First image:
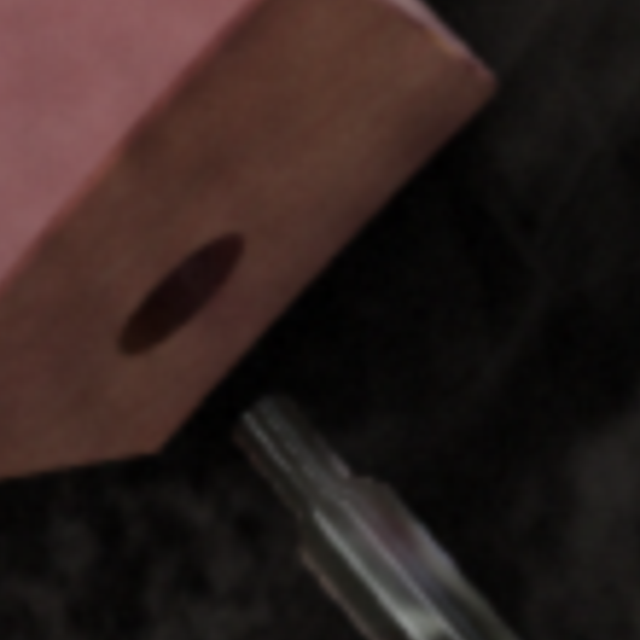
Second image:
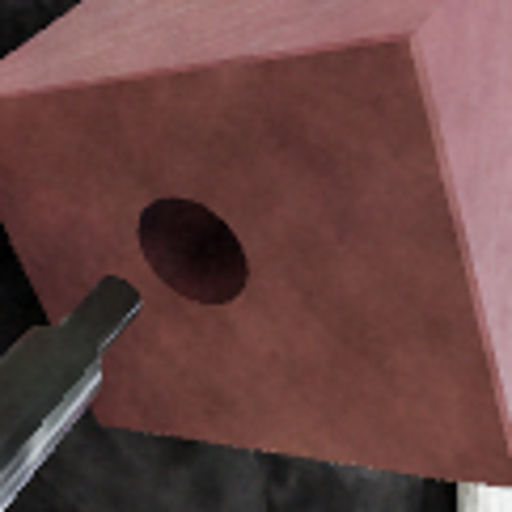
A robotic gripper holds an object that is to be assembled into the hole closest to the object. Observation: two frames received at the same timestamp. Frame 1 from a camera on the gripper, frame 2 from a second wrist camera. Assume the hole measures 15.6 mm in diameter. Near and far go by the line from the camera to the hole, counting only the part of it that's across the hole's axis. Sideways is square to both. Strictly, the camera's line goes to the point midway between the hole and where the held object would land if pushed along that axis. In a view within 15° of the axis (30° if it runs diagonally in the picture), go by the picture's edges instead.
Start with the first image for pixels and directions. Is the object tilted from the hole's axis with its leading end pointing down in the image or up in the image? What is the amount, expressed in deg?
up, 4 deg
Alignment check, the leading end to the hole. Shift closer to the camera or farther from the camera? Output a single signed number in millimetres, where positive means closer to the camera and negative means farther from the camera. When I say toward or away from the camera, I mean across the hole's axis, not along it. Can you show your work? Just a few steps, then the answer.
The first image: leading end at (259,415), hole at (181,295)
The second image: leading end at (118,297), hole at (191,252)
Let g be the gap along the axis, d the offset away from the first image's camera, and s the offset downward in the first image
s ≈ 2.1 mm
In the first image it looks 13.0 mm out along the axis: 0.96 g + 0.3 d = 13.0
In the second image it looks -2.5 mm across the axis (right is positive): -0.78 d - 0.63 s = -2.5
Solving: g = 13.1 mm, d = 1.5 mm
So: 1.5
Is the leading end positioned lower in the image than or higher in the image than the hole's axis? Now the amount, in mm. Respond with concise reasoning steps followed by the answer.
Leading end at (259,415), hole at (181,295)
Gap along the axis ≈ 13.1 mm
Pushed straight in, it lands at (168,315)
Its miss has a component of 23.1 px down in the image
Scale that way ≈ 10.89 px/mm
Offset = 23.1 / 10.89 = 2.1 mm
So: lower, 2.1 mm
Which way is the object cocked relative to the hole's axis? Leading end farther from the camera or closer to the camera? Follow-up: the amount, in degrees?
farther, 6 deg
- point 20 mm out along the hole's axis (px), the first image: (324,450)
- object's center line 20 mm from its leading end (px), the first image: (393,580)
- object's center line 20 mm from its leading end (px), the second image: (25,403)
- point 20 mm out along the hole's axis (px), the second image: (97,351)
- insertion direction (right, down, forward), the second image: [0.58, -0.60, 0.55]
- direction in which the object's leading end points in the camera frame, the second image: [0.50, -0.57, 0.65]
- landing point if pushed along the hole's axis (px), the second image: (178,235)
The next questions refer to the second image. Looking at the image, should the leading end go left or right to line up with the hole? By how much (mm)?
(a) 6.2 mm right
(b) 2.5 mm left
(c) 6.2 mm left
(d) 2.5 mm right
d
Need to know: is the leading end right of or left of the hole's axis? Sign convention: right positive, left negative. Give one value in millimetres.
-2.5
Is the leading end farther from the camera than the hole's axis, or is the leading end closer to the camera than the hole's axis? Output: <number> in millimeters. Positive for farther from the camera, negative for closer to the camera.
-0.7
